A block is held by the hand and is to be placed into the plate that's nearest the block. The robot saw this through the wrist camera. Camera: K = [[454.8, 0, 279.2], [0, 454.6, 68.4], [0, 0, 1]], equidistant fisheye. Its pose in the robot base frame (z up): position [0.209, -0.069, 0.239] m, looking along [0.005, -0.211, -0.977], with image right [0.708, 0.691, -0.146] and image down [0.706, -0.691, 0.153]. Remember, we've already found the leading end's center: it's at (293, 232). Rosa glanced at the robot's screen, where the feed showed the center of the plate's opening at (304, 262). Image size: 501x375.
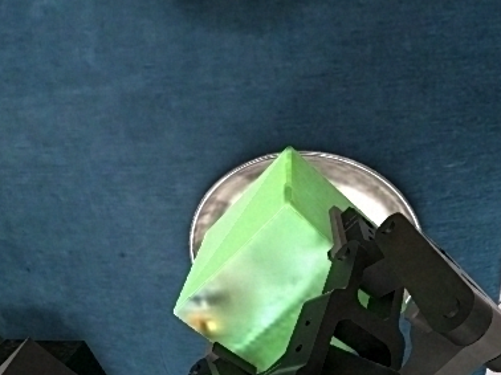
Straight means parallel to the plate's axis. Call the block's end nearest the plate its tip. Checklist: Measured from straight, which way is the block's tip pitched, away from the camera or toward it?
The tip is pitched 2° away from the camera.
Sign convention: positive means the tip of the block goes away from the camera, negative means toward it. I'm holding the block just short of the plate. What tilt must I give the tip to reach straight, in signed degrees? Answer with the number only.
-2
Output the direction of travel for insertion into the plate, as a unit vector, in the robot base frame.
[0.00, 0.00, -1.00]
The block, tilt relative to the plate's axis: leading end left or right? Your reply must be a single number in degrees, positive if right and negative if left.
-7
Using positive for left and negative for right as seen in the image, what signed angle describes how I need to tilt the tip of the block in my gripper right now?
-7°
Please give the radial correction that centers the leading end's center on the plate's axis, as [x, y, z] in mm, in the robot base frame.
[24.0, -18.0, 0.0]
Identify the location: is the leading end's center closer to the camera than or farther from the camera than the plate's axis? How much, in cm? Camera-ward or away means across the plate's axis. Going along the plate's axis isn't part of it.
closer, 2.85 cm
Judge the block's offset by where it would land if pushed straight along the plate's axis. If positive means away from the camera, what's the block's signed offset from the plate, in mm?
-28.5 mm
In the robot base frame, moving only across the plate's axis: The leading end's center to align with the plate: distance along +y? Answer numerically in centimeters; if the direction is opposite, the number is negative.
-1.80
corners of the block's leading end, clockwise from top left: (200, 228), (290, 144), (385, 231), (296, 304)
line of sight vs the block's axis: 29 degrees
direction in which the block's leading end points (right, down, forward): [0.01, -0.15, 0.99]
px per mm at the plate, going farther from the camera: 1.4
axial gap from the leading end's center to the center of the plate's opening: 1.63 cm
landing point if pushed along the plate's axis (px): (297, 218)
